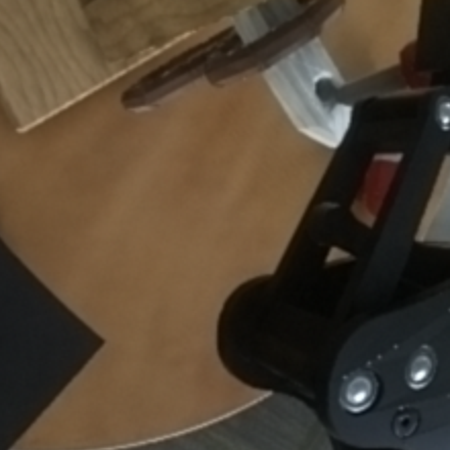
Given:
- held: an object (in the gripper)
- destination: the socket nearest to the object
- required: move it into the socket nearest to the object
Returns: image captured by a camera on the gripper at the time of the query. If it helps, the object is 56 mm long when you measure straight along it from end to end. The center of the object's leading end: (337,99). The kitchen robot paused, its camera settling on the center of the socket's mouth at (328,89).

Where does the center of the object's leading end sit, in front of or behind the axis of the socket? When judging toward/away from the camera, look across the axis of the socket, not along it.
in front

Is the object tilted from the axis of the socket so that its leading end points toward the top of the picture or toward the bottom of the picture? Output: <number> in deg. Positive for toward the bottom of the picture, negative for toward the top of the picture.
+5

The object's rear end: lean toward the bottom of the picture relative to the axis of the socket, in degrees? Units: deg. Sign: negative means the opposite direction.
-5

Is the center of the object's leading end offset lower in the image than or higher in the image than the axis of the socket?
lower

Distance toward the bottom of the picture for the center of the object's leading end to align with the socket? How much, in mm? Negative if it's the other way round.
-3.1
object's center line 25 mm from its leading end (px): (411,73)
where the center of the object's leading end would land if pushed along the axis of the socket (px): (325,101)
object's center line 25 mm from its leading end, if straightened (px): (413,81)
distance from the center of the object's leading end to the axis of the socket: 3.7 mm
